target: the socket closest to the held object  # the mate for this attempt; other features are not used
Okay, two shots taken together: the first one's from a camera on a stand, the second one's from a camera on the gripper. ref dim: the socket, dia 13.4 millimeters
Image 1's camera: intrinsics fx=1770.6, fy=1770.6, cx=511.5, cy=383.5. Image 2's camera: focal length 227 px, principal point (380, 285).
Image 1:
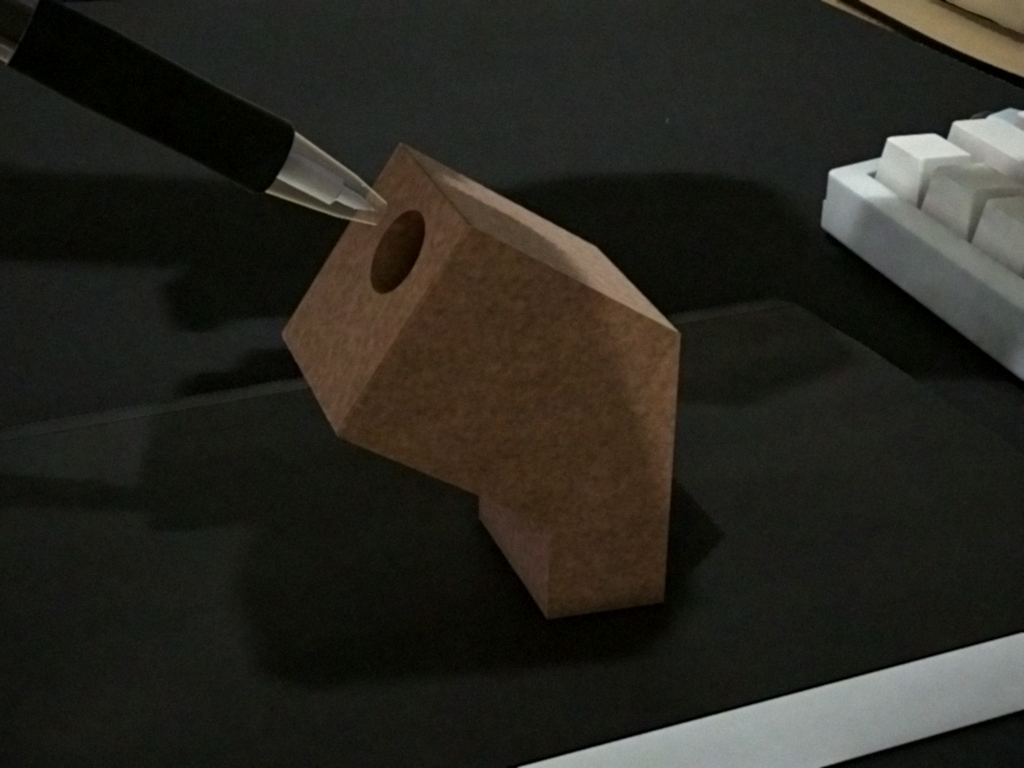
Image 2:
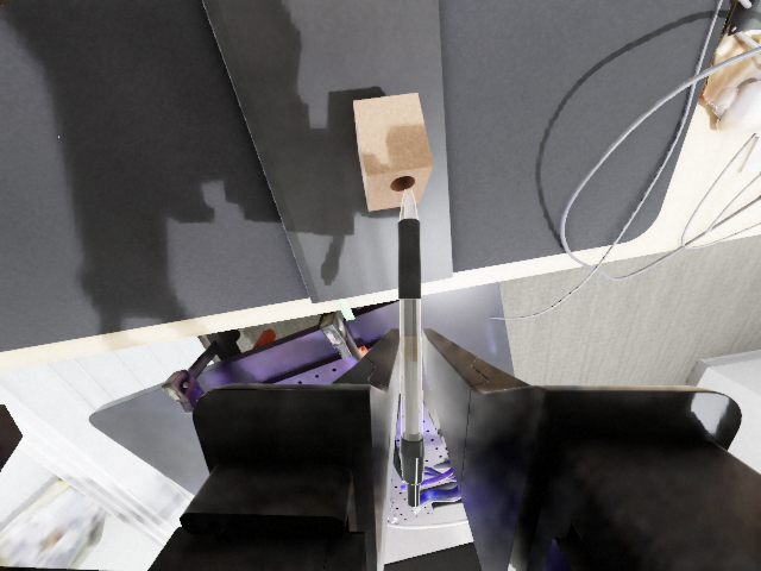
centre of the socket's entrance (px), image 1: (397, 251)
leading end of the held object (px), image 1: (381, 213)
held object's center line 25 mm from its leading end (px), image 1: (226, 134)
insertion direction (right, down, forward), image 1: [0.77, 0.36, 0.53]
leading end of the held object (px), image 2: (408, 190)
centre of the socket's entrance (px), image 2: (402, 184)
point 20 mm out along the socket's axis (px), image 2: (409, 219)
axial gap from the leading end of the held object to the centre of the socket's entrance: 6.2 mm
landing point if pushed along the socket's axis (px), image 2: (406, 178)
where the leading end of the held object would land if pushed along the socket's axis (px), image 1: (415, 231)
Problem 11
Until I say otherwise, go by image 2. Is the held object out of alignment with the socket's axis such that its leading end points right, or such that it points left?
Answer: right
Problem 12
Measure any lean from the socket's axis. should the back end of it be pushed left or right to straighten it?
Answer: right
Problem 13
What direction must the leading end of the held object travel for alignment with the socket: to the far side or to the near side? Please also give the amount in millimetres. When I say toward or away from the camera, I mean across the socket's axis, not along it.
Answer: 3.8 mm to the far side
